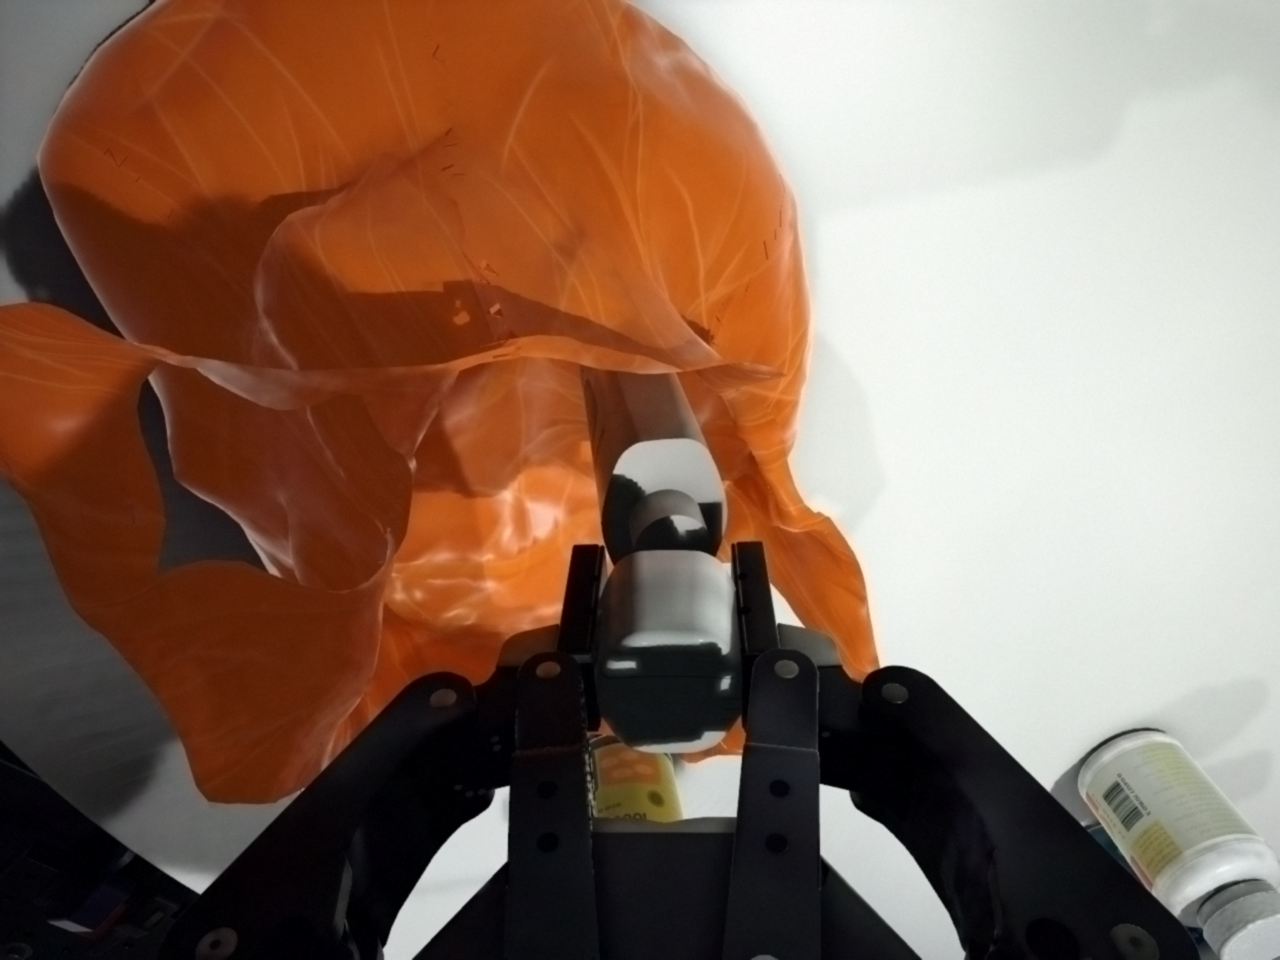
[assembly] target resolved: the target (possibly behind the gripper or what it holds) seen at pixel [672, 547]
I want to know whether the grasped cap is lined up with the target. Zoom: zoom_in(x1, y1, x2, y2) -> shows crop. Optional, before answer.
zoom_in(530, 460, 830, 760)
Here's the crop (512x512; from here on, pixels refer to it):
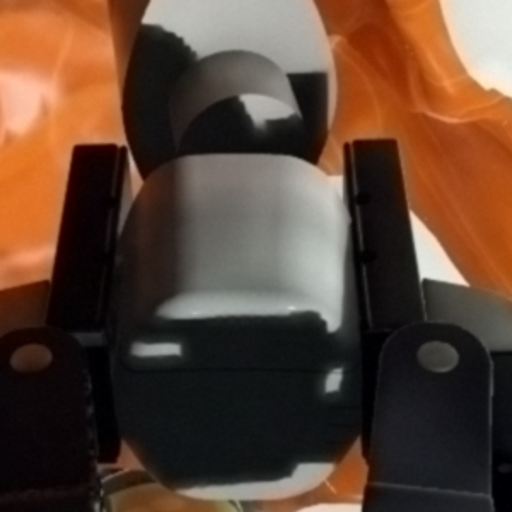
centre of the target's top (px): (243, 149)
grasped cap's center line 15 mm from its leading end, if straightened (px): (259, 348)
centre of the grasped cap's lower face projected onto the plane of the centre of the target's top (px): (217, 181)
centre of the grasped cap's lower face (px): (238, 266)
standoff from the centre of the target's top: 18.0 mm
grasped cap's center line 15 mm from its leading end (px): (239, 369)
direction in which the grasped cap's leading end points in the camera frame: [0.02, -0.71, 0.70]
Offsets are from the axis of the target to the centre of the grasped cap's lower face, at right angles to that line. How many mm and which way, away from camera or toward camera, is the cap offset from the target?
4.3 mm away from the camera.
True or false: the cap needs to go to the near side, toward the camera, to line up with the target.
True
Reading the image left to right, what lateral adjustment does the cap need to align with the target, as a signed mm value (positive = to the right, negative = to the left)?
+4.6 mm
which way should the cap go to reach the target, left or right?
right
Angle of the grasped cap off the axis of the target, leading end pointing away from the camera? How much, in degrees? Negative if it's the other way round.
-12
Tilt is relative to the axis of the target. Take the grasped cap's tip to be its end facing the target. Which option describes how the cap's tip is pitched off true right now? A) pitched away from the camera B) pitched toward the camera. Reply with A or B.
B
